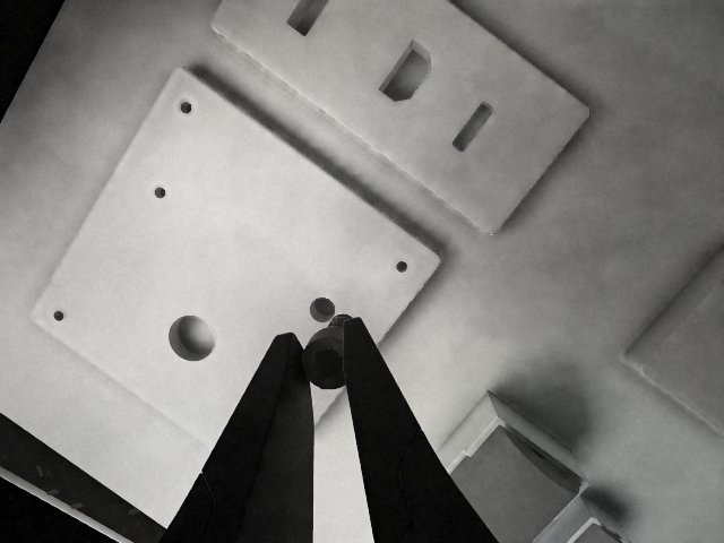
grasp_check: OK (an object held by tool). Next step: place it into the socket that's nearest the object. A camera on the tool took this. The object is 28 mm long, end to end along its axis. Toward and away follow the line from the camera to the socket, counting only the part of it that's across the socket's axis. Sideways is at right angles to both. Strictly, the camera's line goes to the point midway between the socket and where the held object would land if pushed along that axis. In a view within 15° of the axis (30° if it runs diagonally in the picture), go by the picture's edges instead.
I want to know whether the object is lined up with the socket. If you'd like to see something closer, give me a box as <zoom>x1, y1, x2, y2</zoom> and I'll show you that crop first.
<zoom>270, 280, 420, 430</zoom>
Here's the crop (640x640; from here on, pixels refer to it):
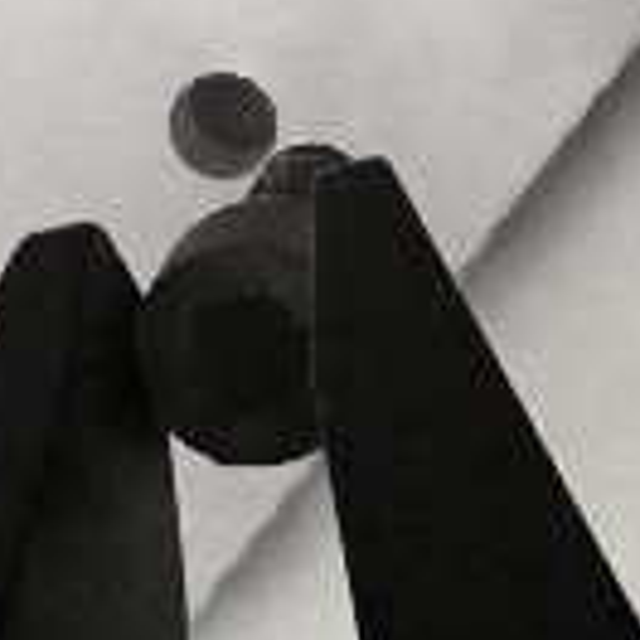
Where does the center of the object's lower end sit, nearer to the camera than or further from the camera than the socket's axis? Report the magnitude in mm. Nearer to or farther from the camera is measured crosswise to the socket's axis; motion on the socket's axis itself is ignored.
nearer, 8 mm
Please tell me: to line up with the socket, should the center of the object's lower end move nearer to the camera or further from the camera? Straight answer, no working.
further
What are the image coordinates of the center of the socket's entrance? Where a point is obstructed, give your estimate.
(223, 126)
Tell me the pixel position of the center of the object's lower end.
(313, 200)
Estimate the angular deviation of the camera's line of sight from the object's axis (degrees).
18°
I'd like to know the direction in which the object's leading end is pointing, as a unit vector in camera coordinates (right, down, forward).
[0.08, -0.18, 0.98]
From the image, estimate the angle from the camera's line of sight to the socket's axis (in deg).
17°
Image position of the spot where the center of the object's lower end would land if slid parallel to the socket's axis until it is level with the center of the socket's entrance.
(360, 92)
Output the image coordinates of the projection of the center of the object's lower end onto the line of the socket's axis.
(146, 240)
